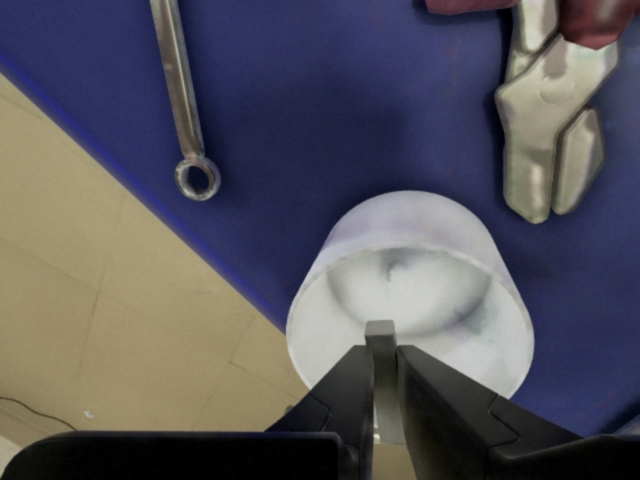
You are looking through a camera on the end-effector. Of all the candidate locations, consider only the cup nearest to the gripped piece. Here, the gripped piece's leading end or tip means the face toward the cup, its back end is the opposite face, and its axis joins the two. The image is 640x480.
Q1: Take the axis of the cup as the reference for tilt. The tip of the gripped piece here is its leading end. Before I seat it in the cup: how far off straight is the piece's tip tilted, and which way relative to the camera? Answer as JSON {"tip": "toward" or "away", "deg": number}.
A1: {"tip": "away", "deg": 6}

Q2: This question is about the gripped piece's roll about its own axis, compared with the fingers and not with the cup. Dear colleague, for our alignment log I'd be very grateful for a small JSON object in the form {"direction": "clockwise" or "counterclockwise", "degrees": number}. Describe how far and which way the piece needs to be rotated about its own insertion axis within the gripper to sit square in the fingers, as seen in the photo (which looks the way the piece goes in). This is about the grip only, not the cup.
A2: {"direction": "clockwise", "degrees": 8}

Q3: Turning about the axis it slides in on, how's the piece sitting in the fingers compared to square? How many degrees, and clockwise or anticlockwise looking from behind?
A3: 8 degrees anticlockwise

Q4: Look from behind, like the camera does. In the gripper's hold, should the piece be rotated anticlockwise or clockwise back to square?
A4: It should be rotated clockwise by 8 degrees.

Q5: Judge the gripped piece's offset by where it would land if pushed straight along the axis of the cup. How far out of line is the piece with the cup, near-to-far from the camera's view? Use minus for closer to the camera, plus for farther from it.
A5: +1.0 mm

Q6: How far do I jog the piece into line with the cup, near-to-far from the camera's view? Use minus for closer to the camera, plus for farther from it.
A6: -1.0 mm

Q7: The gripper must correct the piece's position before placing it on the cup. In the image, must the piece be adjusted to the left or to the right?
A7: To the right

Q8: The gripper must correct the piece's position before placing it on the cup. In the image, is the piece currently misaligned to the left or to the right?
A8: To the left

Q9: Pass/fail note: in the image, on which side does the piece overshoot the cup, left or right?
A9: Left
